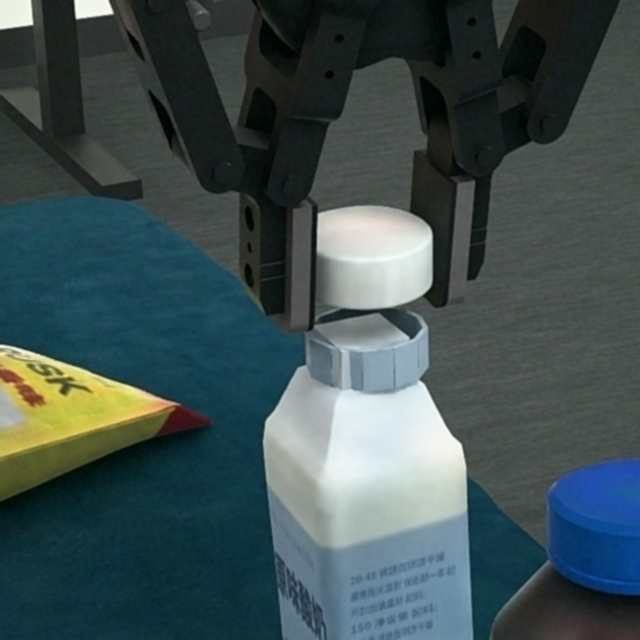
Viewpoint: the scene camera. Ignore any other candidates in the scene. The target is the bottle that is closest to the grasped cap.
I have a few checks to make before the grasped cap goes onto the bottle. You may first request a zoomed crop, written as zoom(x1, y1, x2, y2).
zoom(230, 170, 470, 410)
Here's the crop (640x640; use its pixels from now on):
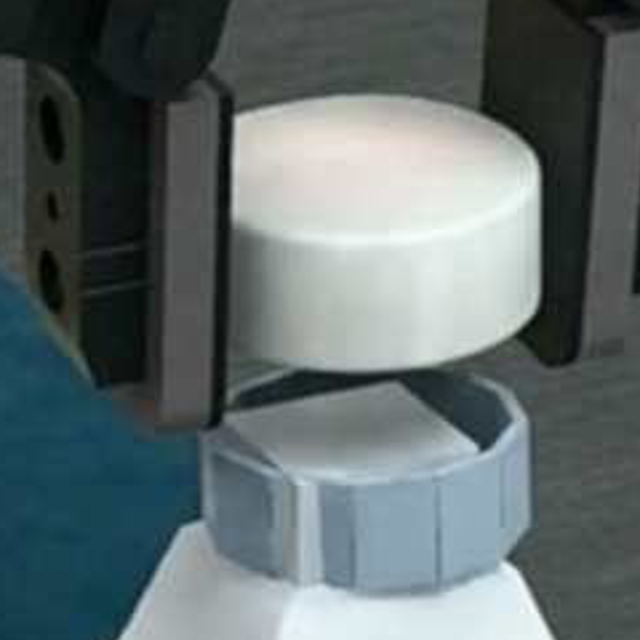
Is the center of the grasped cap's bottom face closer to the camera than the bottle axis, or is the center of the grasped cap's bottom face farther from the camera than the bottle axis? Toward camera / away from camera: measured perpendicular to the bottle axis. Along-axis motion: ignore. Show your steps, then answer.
Lower end at (355, 295), bottle at (362, 421)
Gap along the axis ≈ 12.3 mm
Pushed straight on, it lands at (358, 412)
Its miss has a component of 8.5 px farther from the camera
Scale that way ≈ 3.93 px/mm
Offset = 8.5 / 3.93 = 2.2 mm
Final answer: farther
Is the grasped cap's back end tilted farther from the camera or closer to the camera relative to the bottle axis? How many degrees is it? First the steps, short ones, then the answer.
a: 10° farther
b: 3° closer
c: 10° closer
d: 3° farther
Lower end at (355, 295)
10 mm back along its center line: (355, 201)
If it were straight, that would be at (353, 199)
The difference has a component of 1.7 px closer to the camera
At about 3.61 px/mm, that's 1.7 / 3.61 = 0.5 mm
Its back end leans asin(0.5 / 10) = 3° that way, so its lower end points farther from the camera
Final answer: b
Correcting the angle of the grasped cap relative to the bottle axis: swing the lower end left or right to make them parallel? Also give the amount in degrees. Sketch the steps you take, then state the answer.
Lower end at (355, 295)
10 mm back along its center line: (355, 201)
If it were straight, that would be at (353, 199)
The difference has a component of 2.7 px right
At about 10.33 px/mm, that's 2.7 / 10.33 = 0.3 mm
Its back end leans asin(0.3 / 10) = 2° that way, so its lower end points left
Final answer: 2° right
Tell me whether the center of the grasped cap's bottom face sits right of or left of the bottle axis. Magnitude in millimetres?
0.3 mm left
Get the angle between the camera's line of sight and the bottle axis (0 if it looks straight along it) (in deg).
67
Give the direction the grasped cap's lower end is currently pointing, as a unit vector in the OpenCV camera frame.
[0.01, 0.90, 0.43]
